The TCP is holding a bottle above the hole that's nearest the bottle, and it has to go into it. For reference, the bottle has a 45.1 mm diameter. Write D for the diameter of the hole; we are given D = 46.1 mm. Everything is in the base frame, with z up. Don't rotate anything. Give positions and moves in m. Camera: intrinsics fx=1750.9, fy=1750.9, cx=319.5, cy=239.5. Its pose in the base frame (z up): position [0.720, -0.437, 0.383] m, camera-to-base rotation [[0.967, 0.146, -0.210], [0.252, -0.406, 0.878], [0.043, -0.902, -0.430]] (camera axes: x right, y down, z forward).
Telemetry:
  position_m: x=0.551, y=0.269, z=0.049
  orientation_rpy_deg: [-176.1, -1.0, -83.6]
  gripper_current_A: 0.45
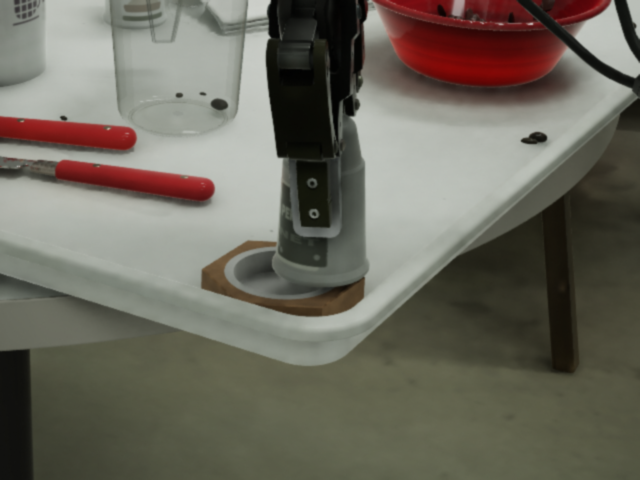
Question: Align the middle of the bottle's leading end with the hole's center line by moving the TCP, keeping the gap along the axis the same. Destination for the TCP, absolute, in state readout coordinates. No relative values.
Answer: x=0.535, y=0.264, z=0.049
